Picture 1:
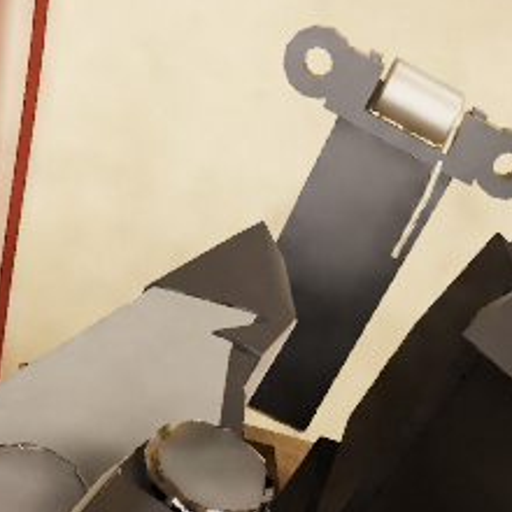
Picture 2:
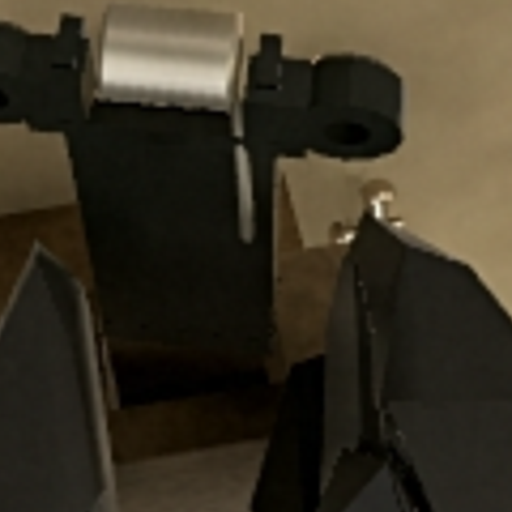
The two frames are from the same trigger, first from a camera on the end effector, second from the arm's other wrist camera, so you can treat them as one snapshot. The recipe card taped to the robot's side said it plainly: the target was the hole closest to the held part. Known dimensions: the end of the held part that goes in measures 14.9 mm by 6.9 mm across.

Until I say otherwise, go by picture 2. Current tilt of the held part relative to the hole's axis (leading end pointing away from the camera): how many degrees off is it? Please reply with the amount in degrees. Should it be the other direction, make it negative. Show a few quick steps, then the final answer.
If it were straight, the held part would be seen about 17° from end-on
It's seen about 22° from end-on
Its tail end leans 22 - 17 = 5° farther from the camera, so its leading end points closer to the camera
Answer: -5
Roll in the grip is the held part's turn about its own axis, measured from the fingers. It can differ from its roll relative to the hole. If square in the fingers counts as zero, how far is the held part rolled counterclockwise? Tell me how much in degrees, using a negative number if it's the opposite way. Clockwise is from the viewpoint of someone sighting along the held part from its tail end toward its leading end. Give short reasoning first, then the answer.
Across its leading end, its midline runs from (112, 306) to (275, 325)
Square in the fingers, that would run from (111, 322) to (275, 310)
So it's rolled about 11° clockwise
Answer: -11
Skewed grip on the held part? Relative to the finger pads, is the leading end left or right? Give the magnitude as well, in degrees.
0 degrees
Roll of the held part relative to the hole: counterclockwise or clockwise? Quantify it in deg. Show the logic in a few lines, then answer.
Across its leading end, its midline runs from (112, 306) to (275, 325)
Matched to the hole, that would run from (112, 329) to (274, 302)
So it's rolled about 16° clockwise
Answer: clockwise, 16 degrees
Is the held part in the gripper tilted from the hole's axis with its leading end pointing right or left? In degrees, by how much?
0 degrees
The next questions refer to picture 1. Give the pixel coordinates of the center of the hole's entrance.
(223, 453)
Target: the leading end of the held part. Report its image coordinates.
(254, 404)
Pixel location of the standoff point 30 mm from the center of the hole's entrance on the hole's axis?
(317, 293)
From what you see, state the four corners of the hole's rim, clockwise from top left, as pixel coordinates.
(168, 417), (274, 446), (279, 489), (167, 461)
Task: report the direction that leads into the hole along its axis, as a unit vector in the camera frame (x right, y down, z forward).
[-0.46, 0.73, 0.50]
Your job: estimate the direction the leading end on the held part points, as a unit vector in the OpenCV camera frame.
[-0.45, 0.78, 0.43]
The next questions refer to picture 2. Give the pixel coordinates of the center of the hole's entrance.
(192, 347)
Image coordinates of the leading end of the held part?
(193, 316)
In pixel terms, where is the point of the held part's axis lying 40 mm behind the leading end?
(175, 94)
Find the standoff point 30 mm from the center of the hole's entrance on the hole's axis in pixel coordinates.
(184, 242)
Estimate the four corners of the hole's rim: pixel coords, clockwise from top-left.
(98, 316), (271, 287), (288, 380), (110, 410)
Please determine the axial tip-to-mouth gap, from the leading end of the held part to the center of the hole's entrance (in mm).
10.2 mm
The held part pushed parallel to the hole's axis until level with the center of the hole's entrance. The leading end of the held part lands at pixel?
(195, 347)
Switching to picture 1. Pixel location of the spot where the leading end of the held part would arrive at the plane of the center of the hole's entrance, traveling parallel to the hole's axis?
(225, 454)
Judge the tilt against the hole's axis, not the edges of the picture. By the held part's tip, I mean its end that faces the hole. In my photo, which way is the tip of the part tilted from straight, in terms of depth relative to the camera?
Toward the camera
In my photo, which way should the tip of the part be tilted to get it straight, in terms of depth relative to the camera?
Away from the camera
